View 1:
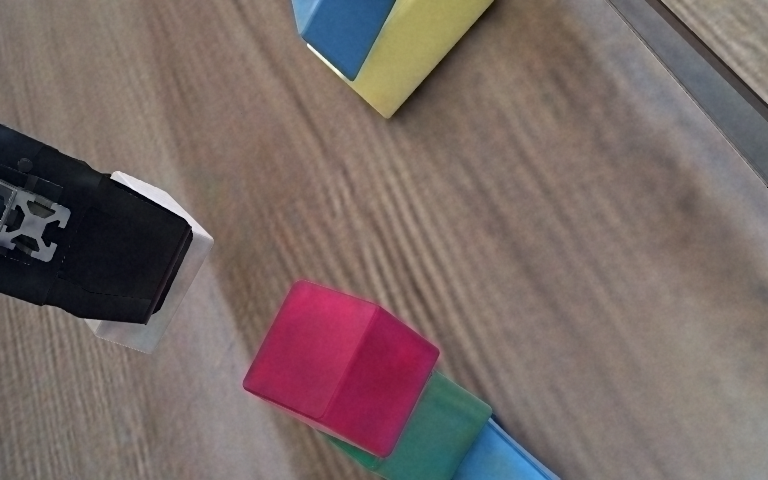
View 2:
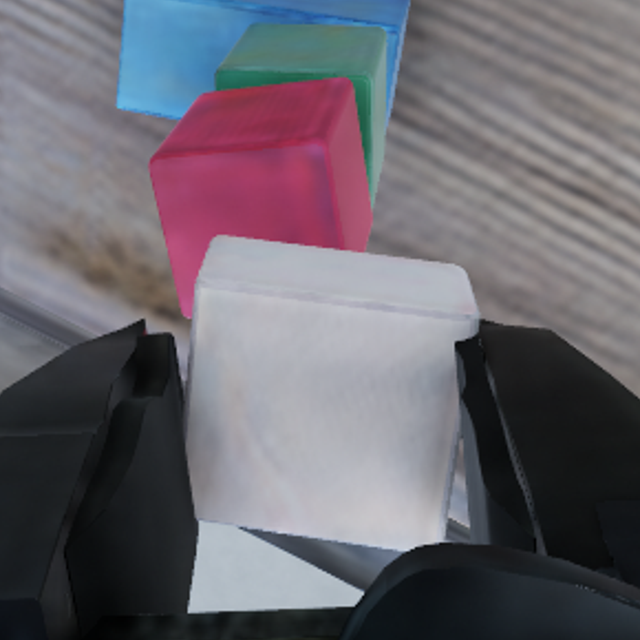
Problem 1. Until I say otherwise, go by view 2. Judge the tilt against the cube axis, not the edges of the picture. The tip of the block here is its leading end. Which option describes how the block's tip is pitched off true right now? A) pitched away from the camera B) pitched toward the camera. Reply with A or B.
A
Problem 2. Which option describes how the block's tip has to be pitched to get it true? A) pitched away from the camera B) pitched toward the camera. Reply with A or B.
B
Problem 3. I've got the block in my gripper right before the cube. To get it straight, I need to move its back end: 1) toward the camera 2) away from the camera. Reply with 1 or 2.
2
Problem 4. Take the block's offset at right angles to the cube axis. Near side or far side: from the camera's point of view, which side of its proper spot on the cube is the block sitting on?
Near side
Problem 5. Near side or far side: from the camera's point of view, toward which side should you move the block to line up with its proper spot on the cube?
Far side
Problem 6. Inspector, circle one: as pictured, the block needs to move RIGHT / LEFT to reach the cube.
Left
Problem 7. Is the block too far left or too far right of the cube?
right
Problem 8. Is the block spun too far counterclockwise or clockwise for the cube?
Clockwise
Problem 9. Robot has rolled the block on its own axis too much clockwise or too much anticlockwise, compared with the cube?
clockwise
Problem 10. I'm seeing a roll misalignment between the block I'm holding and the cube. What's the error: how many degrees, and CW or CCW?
15° CW
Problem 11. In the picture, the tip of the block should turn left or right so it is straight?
right
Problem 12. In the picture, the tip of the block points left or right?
left
